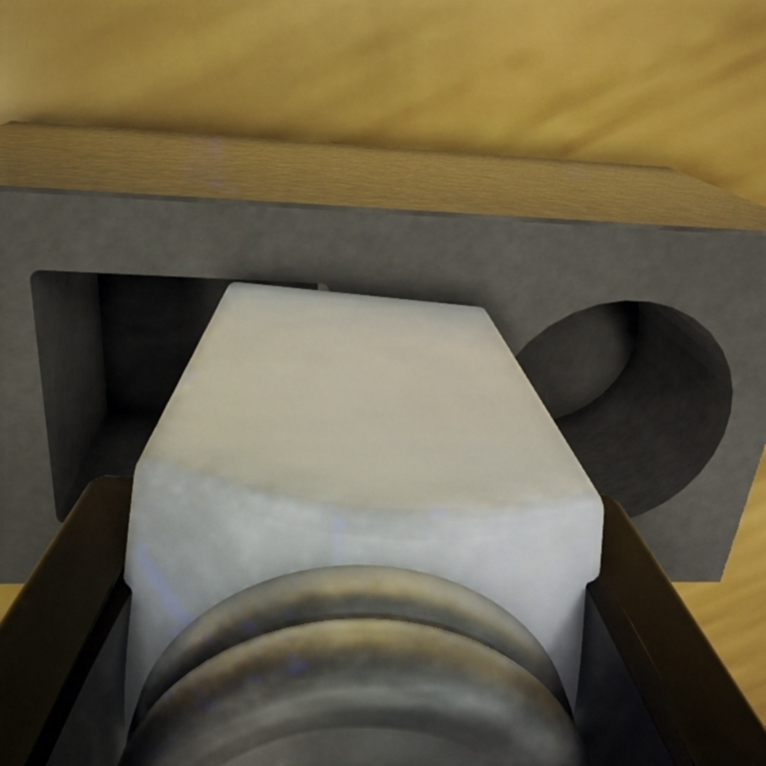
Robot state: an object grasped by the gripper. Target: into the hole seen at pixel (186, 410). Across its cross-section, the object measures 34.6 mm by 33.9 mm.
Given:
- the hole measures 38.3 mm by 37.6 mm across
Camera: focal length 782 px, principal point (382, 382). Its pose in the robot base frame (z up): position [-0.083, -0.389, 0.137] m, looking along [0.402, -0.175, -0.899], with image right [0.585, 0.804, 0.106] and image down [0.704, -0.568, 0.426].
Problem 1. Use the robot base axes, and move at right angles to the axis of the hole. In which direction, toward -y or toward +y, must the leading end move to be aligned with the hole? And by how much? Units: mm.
17.4 mm -y

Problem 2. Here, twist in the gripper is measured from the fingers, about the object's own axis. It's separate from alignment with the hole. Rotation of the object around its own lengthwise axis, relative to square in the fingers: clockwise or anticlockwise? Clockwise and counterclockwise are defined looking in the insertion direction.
clockwise

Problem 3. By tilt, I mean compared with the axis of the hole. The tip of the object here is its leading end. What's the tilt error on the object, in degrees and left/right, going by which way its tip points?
3° right

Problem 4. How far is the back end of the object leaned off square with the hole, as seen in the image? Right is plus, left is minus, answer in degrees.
-3°

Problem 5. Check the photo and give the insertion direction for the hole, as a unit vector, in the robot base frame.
[0.00, 0.00, -1.00]

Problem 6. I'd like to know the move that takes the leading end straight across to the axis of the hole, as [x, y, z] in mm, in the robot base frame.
[-13.3, -17.4, 0.0]

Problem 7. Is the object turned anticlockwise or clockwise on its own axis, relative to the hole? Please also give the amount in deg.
2 degrees clockwise

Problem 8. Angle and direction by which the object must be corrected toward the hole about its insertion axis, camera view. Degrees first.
2° counterclockwise

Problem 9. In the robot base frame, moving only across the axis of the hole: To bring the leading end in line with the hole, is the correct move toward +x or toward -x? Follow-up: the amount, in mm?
13.3 mm -x

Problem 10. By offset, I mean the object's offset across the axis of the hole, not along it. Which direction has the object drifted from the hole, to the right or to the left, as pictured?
It has drifted to the right.

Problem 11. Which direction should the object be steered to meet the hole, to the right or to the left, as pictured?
It should be steered to the left.

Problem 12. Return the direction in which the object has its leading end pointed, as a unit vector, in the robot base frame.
[0.08, 0.01, -1.00]

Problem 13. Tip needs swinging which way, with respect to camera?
Toward the camera.

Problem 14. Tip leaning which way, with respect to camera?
Away from the camera.
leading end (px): (346, 414)
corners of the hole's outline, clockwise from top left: (28, 269), (330, 283), (316, 525), (57, 524)
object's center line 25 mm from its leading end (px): (348, 507)
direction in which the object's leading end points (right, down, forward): [-0.05, -0.37, 0.93]
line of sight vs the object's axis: 24 degrees
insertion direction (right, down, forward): [-0.11, -0.43, 0.90]
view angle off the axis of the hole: 28 degrees
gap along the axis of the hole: 2.5 mm
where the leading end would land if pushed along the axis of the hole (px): (345, 405)
